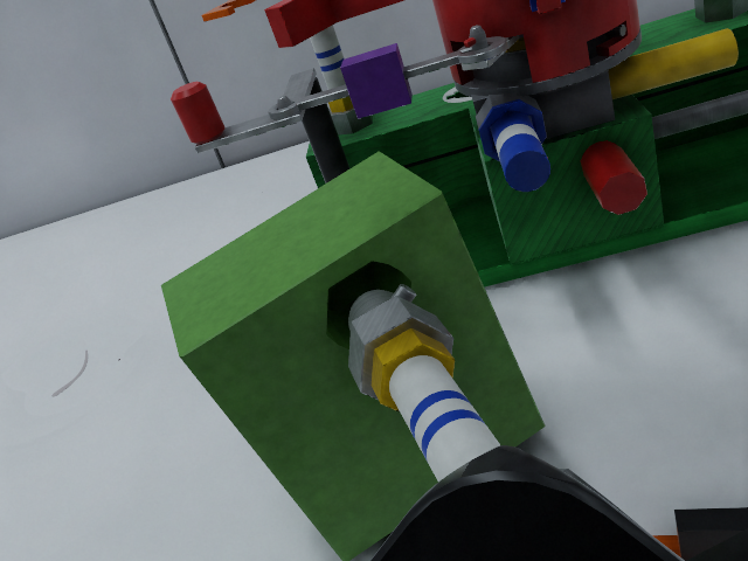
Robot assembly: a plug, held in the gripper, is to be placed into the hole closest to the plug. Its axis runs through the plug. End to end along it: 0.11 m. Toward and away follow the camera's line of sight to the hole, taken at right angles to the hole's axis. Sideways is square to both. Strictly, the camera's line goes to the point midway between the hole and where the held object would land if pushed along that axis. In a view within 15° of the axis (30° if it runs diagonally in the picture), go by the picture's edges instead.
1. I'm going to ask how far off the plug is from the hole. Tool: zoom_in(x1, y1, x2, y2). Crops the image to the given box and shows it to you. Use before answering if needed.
zoom_in(270, 180, 610, 520)
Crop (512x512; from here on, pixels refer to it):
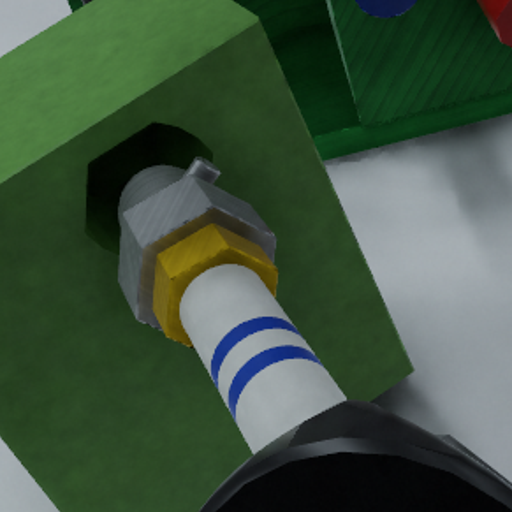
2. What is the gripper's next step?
Tilt the plug's back end 4° right and 4° away from the camera, pivoting on its leading end. Then slide it straight in.
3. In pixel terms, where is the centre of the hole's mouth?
[149, 192]
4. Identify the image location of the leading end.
[157, 200]
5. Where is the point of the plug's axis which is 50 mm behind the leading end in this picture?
[257, 359]
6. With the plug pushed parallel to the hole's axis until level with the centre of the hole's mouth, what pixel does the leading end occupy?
[151, 193]
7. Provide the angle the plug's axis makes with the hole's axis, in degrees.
5°
